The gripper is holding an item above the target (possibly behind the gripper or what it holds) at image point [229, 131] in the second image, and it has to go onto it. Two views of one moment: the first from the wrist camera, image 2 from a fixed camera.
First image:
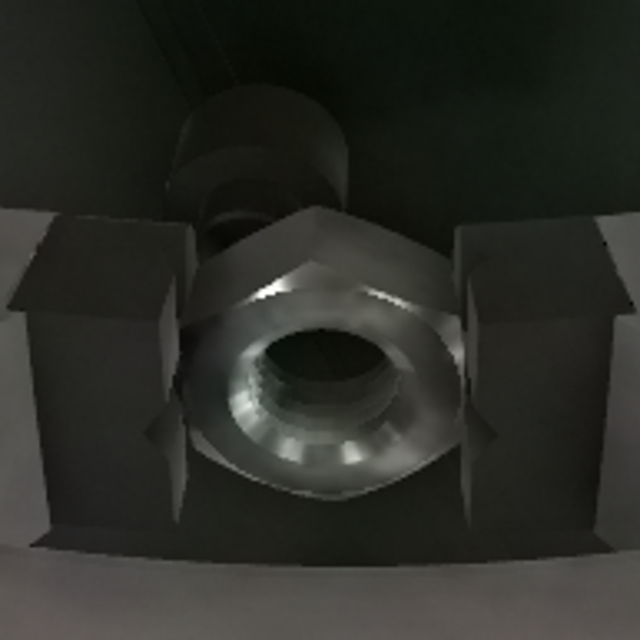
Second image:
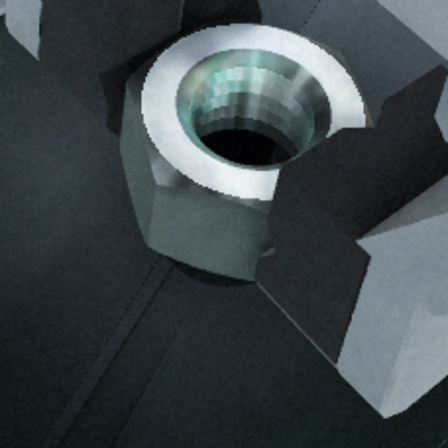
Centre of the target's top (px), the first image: (247, 257)
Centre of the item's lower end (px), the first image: (326, 321)
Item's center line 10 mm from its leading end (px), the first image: (323, 394)
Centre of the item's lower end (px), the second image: (238, 183)
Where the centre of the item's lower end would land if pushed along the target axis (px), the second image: (238, 200)
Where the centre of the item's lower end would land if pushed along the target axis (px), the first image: (327, 300)
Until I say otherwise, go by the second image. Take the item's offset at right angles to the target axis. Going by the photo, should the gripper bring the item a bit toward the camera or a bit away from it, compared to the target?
A bit away from the camera, 7 mm.
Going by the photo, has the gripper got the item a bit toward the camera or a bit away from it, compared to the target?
A bit toward the camera, 7 mm.
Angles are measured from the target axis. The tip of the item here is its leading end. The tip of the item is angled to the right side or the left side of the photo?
It is angled to the left side.
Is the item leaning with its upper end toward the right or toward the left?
Its upper end is leaning toward the right.
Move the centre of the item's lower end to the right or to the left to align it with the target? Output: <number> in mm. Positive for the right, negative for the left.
-1
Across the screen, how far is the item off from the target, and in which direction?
1 mm to the right
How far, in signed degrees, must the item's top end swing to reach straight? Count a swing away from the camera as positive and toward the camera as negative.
-4.8°
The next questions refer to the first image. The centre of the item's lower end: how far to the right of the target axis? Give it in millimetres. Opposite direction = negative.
6
